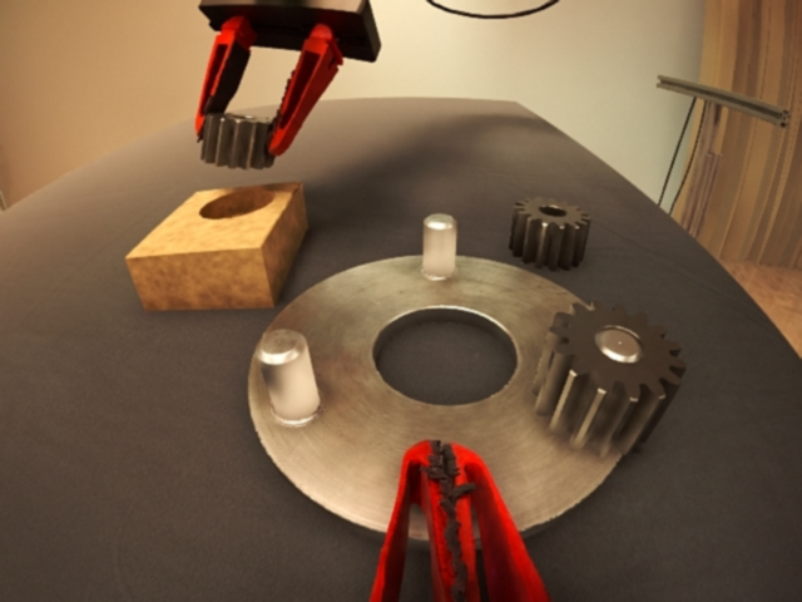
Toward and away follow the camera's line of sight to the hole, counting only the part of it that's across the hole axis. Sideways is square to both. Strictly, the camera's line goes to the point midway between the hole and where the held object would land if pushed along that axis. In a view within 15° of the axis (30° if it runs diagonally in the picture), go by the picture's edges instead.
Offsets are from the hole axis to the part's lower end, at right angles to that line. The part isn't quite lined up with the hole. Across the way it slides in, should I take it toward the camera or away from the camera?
toward
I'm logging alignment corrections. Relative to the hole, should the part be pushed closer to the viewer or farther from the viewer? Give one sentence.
It should be pushed closer to the viewer.
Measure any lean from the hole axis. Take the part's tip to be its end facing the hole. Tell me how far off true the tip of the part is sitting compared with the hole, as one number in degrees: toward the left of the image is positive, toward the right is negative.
17.1°
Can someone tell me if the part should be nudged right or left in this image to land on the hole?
It should be nudged left.
